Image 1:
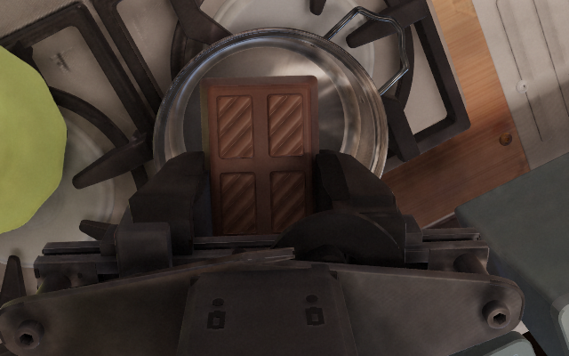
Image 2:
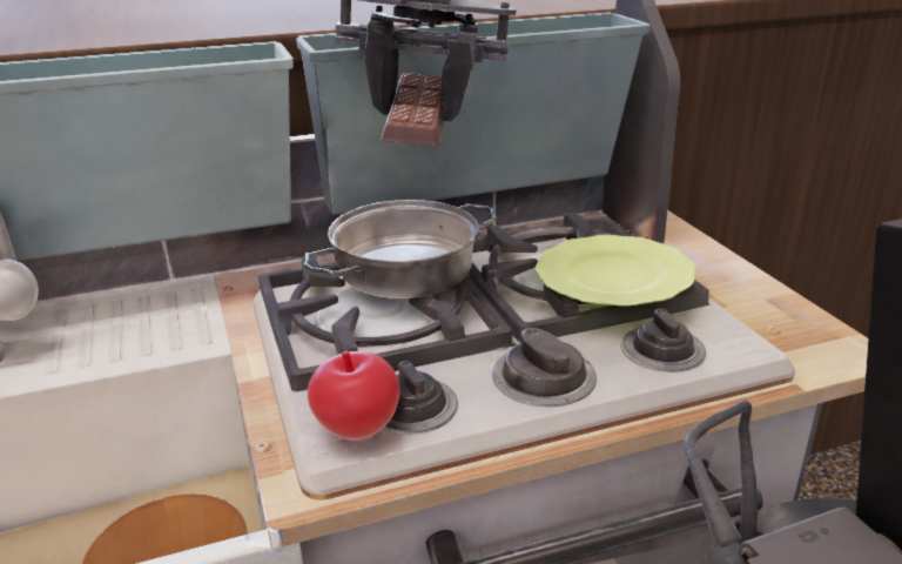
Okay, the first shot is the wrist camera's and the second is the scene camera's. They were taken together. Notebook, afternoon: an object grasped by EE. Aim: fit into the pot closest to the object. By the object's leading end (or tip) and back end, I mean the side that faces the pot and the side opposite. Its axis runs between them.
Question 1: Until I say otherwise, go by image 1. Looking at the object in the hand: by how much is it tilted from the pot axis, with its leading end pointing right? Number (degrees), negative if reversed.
1
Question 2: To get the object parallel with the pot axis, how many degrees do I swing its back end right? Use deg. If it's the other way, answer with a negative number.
1
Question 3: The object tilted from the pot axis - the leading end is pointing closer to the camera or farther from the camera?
Farther
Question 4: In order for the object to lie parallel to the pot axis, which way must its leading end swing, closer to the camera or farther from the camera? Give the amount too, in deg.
Closer, 14°
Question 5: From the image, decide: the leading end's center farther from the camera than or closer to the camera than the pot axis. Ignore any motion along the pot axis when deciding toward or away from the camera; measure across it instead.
Closer
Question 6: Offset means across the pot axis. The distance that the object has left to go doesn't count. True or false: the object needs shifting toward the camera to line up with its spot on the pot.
False
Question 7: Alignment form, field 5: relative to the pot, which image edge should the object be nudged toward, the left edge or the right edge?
Right edge
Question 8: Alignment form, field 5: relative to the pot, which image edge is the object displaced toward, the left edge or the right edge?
Left edge
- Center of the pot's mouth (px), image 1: (273, 148)
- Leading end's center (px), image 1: (262, 195)
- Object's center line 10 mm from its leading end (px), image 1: (262, 201)
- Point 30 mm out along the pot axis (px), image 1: (283, 172)
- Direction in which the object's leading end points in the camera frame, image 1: [-0.04, -0.13, 0.99]
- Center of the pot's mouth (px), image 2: (403, 228)
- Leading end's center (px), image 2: (417, 115)
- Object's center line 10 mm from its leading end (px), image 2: (418, 100)
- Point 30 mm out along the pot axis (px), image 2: (401, 185)
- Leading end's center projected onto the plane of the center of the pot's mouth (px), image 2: (421, 235)
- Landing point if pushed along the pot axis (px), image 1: (242, 126)
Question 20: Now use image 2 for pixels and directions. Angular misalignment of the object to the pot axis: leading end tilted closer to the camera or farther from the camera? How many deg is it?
Farther, 13°
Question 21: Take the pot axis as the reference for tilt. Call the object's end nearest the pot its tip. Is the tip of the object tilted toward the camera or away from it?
away
